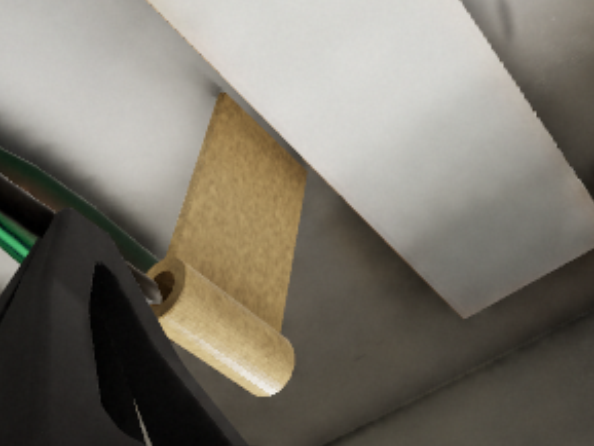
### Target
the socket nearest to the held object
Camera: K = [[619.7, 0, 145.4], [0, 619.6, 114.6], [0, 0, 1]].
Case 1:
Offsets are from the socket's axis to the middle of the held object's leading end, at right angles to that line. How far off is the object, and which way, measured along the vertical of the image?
2.6 mm toward the bottom
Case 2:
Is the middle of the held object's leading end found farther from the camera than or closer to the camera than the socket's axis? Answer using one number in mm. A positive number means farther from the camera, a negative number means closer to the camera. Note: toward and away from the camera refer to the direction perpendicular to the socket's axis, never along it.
-4.5
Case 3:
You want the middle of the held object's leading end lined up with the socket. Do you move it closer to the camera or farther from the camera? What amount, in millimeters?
Farther, 4.5 mm
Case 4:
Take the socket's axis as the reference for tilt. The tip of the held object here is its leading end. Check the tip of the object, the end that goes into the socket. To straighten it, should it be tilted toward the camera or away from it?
Toward the camera
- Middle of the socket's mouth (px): (160,288)
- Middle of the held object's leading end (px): (159,300)
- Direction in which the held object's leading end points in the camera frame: [0.64, 0.58, 0.51]
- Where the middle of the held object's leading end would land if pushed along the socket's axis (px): (163,303)
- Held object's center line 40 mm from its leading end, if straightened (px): (34,213)
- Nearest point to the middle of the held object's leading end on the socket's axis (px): (156,285)
